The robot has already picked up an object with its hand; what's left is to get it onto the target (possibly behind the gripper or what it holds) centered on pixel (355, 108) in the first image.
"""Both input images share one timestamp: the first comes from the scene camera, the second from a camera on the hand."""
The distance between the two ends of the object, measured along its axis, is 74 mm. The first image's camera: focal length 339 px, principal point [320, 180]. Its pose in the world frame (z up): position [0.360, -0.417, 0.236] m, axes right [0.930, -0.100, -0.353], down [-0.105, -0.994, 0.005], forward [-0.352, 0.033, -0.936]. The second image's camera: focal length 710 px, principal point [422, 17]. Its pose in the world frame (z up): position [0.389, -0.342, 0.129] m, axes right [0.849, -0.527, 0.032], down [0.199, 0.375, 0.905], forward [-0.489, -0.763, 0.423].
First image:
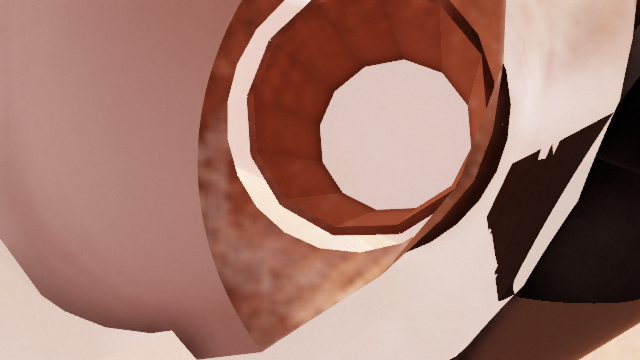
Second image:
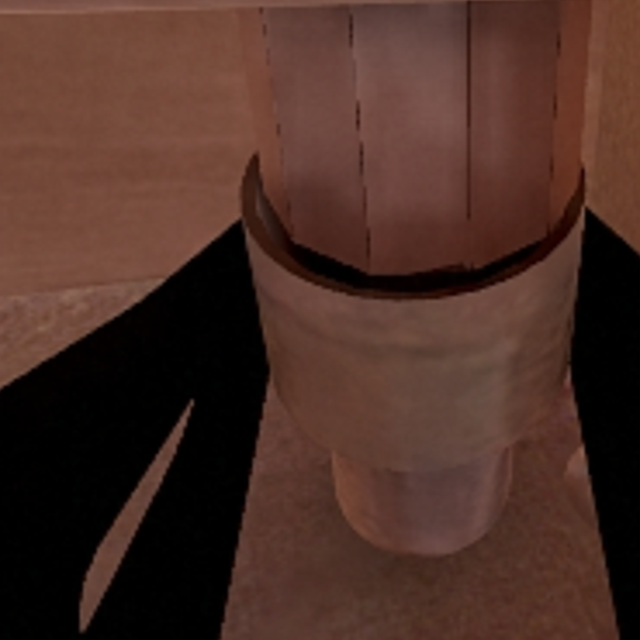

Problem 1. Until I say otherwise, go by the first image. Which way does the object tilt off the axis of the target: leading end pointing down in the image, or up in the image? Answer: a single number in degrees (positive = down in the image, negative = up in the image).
-1.8

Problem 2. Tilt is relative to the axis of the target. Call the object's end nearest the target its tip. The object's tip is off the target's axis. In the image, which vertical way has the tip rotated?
Up

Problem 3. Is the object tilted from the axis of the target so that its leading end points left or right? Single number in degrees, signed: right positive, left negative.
1.7

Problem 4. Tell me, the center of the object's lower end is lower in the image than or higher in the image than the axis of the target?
Lower

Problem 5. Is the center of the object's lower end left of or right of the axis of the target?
Left

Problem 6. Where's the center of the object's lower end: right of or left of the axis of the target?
Left
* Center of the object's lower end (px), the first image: [341, 114]
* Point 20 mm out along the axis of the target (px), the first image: [304, 70]
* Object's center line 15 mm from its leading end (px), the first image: [297, 95]
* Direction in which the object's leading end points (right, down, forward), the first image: [0.38, -0.04, 0.92]
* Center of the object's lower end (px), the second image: [413, 167]
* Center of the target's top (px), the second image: [420, 163]
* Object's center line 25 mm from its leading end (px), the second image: [417, 299]
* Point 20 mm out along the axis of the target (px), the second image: [425, 278]
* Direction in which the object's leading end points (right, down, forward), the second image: [-0.02, -0.89, -0.46]
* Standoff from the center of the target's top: 2.0 mm
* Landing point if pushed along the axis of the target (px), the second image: [412, 155]
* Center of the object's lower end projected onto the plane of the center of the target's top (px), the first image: [345, 117]

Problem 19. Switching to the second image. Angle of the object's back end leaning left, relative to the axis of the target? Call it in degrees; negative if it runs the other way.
0.7

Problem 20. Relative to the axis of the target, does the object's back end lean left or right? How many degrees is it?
0.7 degrees left
